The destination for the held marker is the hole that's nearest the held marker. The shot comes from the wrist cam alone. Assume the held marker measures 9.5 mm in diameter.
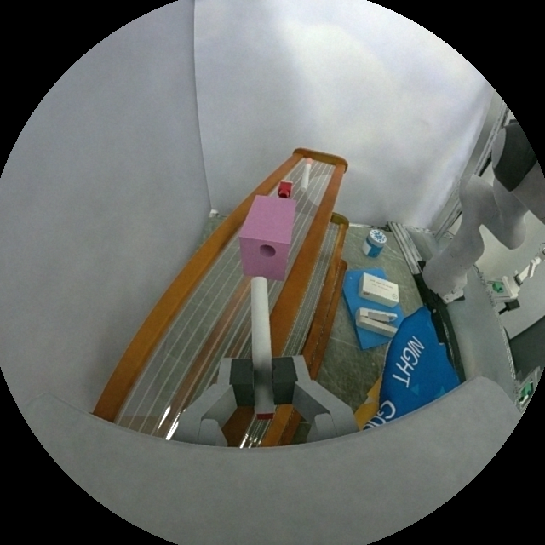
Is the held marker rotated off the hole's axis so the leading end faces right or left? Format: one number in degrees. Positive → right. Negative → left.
-12
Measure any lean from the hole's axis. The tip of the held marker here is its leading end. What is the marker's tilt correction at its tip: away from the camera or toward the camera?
The tip needs 4° toward the camera.
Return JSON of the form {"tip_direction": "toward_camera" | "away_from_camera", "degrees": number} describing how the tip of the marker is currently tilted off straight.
{"tip_direction": "away_from_camera", "degrees": 4}
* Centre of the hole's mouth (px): (267, 251)
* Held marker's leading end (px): (259, 281)
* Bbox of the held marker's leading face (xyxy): [251, 276, 266, 285]
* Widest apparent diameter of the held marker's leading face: 15 px
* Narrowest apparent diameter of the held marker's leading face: 9 px
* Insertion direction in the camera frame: [0.16, -0.79, 0.60]
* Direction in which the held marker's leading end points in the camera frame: [-0.06, -0.78, 0.62]
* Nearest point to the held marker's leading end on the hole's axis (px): (259, 281)
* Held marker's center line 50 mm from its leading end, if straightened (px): (240, 360)
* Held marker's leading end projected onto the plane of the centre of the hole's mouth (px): (266, 251)
